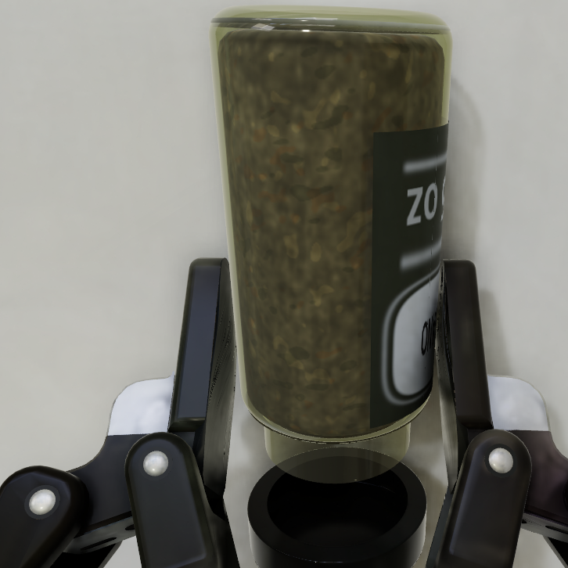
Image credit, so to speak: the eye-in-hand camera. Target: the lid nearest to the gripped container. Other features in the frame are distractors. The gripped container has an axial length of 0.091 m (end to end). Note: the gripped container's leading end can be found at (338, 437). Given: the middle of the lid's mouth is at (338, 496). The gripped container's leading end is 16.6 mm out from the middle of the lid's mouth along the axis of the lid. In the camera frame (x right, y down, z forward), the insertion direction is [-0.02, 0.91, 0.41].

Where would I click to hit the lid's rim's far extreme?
(337, 455)

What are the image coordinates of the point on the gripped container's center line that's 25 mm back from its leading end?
(337, 344)

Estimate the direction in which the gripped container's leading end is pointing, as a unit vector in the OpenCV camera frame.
[-0.03, 0.90, 0.43]

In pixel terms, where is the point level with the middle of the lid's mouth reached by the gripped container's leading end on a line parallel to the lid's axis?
(339, 493)

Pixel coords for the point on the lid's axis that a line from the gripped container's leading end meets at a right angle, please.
(337, 441)

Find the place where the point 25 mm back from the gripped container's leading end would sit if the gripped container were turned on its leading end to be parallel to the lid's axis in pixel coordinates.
(336, 343)

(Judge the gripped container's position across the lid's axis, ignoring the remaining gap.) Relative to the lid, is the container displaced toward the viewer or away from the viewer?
Away from the viewer

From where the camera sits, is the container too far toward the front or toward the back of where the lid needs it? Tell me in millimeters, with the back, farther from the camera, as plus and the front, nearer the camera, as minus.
+1.5 mm

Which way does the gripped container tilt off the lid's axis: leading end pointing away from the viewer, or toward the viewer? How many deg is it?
away, 1°

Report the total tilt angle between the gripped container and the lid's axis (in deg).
1°
